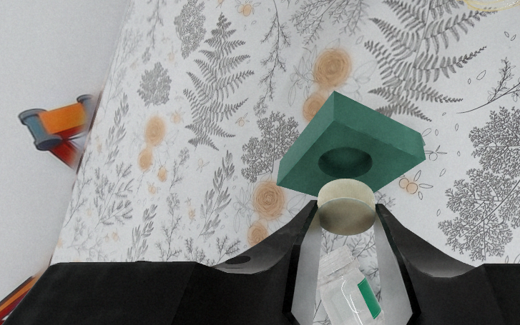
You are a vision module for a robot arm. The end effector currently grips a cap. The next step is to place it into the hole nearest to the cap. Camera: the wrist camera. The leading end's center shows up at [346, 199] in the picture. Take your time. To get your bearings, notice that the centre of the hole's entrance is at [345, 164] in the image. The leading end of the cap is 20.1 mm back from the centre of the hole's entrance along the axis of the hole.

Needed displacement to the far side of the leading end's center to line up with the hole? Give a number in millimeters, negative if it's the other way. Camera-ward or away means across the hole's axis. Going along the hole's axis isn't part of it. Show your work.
Leading end at [346, 199], hole at [345, 164]
Gap along the axis ≈ 20.1 mm
Pushed straight in, it lands at [345, 168]
Its miss has a component of 4.0 px to the far side
Scale that way ≈ 0.97 px/mm
Offset = 4.0 / 0.97 = 4.1 mm
Answer: -4.1
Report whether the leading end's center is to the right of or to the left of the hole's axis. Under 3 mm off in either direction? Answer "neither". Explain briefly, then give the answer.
Leading end at [346, 199], hole at [345, 164]
Gap along the axis ≈ 20.1 mm
Pushed straight in, it lands at [345, 168]
Its miss has a component of 0.5 px right
Scale that way ≈ 1.73 px/mm
Offset = 0.5 / 1.73 = 0.3 mm
Answer: neither
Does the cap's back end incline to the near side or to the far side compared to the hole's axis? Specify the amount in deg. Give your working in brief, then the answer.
If it were straight, the cap would be seen about 63° from end-on
It's seen about 47° from end-on
Its back end leans 63 - 47 = 16° to the near side, so its leading end points to the far side
Answer: near side, 16 degrees
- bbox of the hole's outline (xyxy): [318, 147, 372, 178]
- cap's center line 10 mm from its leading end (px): [345, 213]
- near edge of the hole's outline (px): [345, 147]
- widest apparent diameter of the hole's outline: 55 px
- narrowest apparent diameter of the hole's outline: 31 px
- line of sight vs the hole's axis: 55 degrees
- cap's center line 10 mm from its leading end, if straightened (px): [346, 216]
